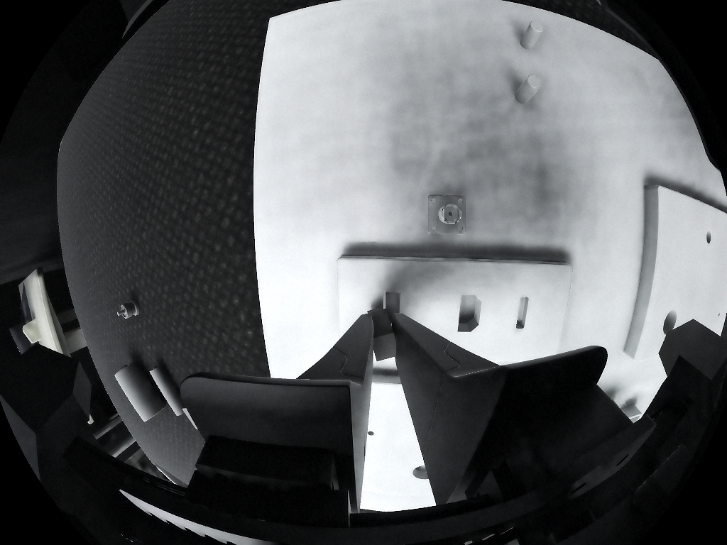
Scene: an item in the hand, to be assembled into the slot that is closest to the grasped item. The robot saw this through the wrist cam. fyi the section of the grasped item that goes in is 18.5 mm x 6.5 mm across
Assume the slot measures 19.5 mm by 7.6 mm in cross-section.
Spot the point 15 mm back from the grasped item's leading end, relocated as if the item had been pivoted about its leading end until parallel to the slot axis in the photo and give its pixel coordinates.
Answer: [373, 341]
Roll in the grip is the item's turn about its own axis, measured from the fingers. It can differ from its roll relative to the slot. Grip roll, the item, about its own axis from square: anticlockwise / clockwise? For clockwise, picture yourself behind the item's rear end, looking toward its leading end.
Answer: Anticlockwise
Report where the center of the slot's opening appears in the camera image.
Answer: [391, 312]
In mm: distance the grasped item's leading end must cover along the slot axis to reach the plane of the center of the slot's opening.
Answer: 2.5 mm
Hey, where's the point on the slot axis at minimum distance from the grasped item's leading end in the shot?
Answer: [390, 313]
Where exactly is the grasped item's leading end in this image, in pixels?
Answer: [378, 327]
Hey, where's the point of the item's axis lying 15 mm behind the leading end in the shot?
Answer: [382, 338]
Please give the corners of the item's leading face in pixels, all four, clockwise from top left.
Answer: [367, 310], [380, 307], [389, 343], [376, 346]
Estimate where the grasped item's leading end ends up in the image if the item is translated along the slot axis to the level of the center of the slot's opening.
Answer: [379, 325]
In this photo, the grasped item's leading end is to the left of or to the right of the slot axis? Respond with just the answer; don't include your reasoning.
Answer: Left
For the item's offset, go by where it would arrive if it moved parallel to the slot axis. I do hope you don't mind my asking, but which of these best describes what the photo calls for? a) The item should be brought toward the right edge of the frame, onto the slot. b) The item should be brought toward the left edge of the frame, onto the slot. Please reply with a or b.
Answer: a
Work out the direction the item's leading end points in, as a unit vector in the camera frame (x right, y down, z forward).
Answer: [-0.04, -0.09, 1.00]
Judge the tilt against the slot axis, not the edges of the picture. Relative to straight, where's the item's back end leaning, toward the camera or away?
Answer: It's leaning toward the camera.
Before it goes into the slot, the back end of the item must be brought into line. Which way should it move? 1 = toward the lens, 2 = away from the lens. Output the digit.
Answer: 2
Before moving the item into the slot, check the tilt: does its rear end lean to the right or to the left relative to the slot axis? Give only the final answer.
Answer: Right
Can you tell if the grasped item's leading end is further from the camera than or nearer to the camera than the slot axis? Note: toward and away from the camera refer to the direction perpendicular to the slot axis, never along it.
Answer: Further
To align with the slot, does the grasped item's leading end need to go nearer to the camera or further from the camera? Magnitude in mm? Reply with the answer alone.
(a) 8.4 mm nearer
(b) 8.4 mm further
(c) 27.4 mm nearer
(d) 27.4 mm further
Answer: a
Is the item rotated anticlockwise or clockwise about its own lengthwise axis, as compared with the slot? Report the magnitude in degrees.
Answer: 14.5 deg anticlockwise
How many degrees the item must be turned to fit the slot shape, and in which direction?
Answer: 14.5° clockwise
